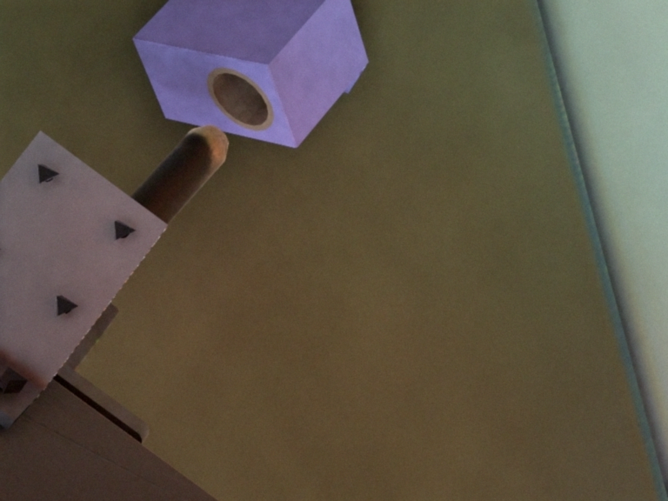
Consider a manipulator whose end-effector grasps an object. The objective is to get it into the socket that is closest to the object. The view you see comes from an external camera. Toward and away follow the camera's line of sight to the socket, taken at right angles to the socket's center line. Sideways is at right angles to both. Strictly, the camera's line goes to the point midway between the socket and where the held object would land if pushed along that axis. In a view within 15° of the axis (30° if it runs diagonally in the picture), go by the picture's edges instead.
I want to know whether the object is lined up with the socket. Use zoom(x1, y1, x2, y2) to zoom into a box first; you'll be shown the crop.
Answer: zoom(130, 30, 350, 250)
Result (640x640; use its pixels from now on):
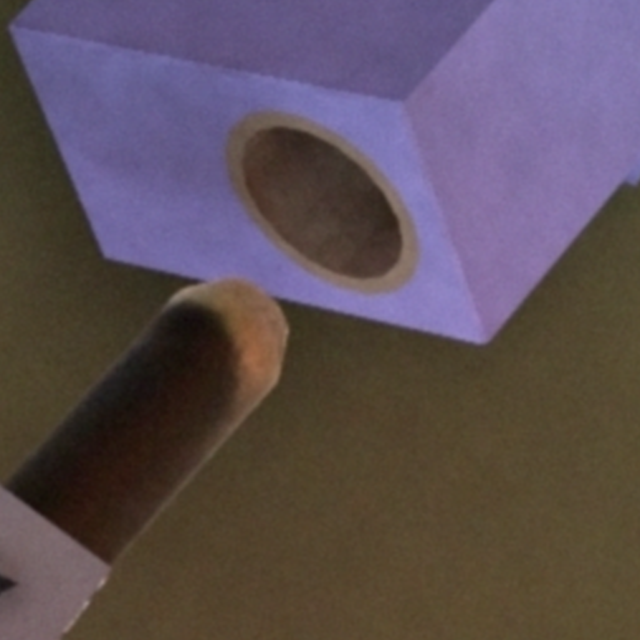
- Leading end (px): (251, 310)
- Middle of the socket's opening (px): (321, 203)
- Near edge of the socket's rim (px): (357, 162)
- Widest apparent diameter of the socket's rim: 194 px
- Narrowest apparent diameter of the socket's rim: 106 px
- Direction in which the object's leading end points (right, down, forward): [0.53, -0.66, 0.53]
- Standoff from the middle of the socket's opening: 17 mm
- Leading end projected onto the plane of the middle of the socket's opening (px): (356, 191)
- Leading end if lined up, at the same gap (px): (216, 322)

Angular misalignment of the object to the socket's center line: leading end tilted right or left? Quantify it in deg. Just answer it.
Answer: 1 degree right

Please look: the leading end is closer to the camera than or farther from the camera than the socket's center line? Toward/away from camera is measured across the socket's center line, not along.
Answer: Closer

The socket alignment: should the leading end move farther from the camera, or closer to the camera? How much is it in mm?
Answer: 5 mm farther
